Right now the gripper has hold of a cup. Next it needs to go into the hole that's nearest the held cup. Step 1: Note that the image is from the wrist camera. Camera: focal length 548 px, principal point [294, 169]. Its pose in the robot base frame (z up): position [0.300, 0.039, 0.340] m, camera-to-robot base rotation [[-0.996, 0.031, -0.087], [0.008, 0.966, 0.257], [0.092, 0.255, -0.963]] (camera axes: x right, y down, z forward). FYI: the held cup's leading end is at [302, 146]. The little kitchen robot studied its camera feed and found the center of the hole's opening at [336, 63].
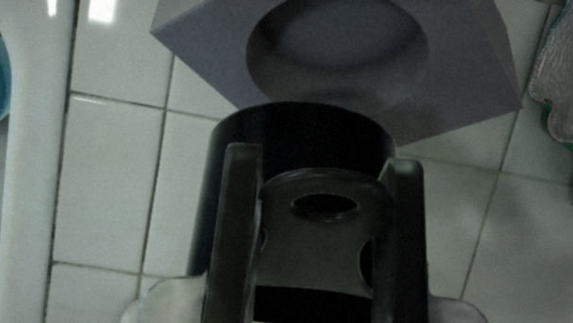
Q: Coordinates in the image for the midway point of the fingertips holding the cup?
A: [321, 167]

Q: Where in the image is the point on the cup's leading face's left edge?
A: [212, 141]

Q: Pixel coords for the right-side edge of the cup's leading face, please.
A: [394, 150]

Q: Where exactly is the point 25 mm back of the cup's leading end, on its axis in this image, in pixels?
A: [298, 207]

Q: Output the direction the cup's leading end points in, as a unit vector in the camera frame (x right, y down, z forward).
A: [0.07, -0.91, 0.41]

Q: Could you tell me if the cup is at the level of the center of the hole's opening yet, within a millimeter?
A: No

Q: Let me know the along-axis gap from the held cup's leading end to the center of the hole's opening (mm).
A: 38.2

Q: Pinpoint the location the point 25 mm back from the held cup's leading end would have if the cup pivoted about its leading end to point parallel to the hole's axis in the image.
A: [299, 203]

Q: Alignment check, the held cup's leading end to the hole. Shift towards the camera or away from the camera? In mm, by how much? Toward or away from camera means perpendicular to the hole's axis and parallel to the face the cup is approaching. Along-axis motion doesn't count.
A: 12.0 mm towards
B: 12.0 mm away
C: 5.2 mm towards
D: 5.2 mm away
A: C

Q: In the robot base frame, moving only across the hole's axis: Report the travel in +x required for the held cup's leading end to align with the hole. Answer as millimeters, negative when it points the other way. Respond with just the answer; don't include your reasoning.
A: -11.2

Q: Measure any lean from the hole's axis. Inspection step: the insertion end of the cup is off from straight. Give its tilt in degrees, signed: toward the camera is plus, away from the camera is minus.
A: 8.8°

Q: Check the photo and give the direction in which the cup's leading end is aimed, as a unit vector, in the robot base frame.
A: [-0.13, -0.77, -0.62]

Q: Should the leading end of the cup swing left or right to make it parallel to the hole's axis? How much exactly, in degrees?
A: 0.4° left

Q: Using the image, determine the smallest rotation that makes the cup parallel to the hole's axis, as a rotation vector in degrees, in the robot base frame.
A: [9, -1, -1]

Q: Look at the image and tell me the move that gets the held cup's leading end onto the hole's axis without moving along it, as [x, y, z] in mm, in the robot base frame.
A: [-11.2, -3.3, 5.1]

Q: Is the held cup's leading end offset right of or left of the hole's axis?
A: Left

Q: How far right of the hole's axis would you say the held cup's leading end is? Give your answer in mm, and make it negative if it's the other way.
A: -11.6
